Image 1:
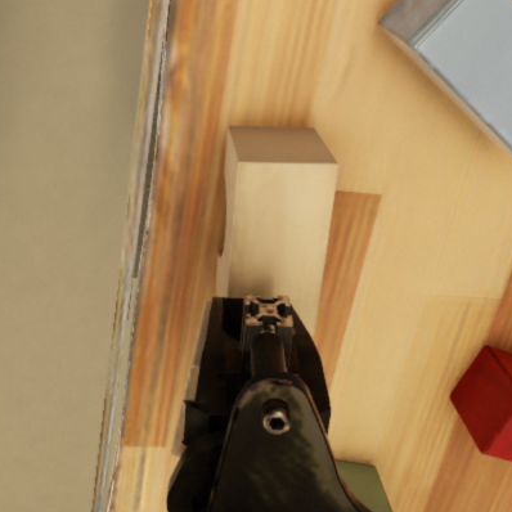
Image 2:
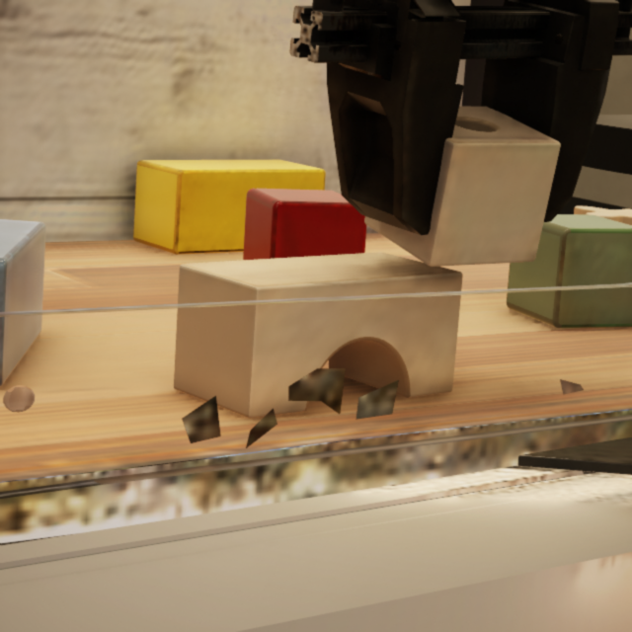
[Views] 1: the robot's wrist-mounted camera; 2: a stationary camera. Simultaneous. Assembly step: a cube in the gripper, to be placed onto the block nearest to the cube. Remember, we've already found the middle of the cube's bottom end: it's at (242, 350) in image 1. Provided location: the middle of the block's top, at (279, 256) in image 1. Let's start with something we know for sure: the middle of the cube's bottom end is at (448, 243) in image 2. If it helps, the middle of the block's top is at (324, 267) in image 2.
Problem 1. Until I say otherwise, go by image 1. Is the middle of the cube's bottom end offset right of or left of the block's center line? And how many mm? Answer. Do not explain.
Left, 17 mm

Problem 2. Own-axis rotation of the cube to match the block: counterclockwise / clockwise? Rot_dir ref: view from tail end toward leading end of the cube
Counterclockwise

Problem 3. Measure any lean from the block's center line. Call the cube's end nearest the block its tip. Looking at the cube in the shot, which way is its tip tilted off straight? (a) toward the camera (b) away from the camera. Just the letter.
b

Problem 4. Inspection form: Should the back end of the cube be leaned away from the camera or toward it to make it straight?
The back end should be leaned 5° away from the camera.

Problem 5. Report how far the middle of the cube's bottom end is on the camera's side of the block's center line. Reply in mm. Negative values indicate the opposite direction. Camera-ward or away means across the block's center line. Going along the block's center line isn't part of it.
-25

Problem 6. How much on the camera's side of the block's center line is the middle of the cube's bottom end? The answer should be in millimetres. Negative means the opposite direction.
-25

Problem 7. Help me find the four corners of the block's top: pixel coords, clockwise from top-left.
(237, 162), (340, 163), (315, 337), (222, 340)

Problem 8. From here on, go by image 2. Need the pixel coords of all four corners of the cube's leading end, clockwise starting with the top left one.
(362, 223), (466, 220), (537, 262), (429, 268)

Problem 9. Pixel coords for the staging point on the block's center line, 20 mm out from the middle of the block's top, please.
(330, 180)

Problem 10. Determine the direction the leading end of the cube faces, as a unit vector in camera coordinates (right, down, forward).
[-0.15, 0.92, 0.35]

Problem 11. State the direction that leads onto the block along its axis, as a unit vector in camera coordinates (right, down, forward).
[-0.07, 0.98, 0.19]

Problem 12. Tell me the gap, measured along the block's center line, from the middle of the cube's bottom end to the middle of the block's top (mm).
6 mm

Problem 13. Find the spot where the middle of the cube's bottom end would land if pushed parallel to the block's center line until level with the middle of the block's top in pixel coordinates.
(446, 268)

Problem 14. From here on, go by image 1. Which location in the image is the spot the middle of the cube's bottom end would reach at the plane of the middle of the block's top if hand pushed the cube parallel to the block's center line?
(240, 337)

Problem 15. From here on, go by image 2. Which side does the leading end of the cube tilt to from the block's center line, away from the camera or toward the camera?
Away

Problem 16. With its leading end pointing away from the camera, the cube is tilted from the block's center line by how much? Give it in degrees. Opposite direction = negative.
10
